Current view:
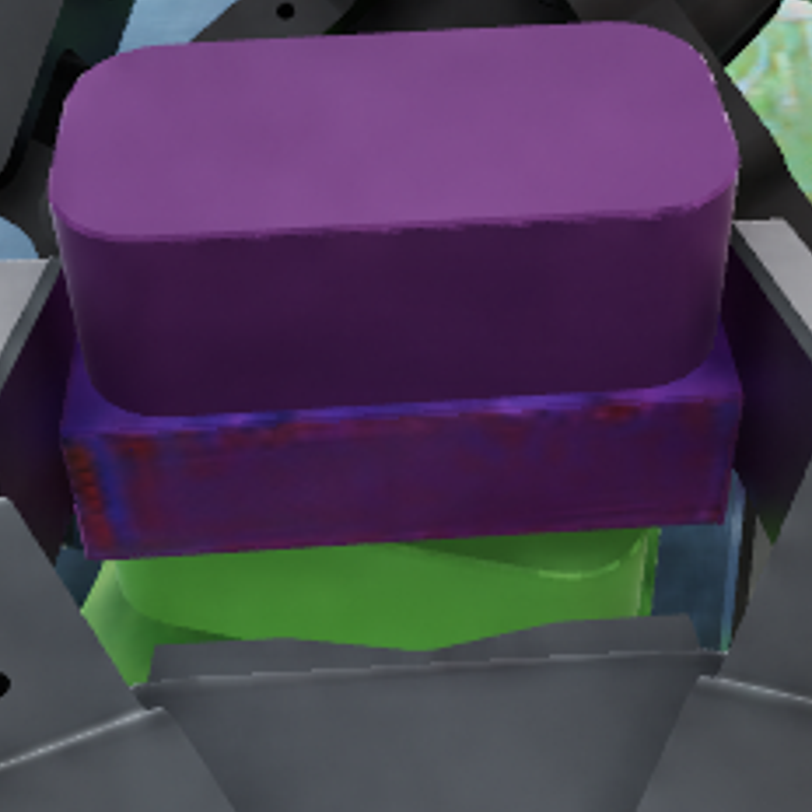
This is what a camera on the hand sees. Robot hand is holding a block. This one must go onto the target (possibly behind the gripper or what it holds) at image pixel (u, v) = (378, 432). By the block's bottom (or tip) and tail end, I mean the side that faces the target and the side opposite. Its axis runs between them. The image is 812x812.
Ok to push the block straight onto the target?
Not yet. Twist the block 16° clockwise, as seen from its tail end. Move the block 2.5 mm left and 1.6 mm farther from the camera. Then push it straight on.
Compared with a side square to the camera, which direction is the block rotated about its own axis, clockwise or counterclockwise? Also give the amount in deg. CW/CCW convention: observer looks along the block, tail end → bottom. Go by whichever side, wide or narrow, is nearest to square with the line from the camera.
Counterclockwise, 1°
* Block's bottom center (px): [401, 424]
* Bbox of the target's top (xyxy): [100, 316, 663, 574]
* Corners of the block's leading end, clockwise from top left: [117, 334], [669, 305], [728, 529], [85, 565]
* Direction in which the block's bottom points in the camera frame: [0.02, 0.79, 0.62]
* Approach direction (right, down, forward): [0.01, 0.80, 0.60]
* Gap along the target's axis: 2.8 mm
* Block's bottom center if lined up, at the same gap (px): [377, 414]
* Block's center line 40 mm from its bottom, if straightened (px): [393, 128]
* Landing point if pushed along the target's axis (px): [401, 442]
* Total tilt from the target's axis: 1°
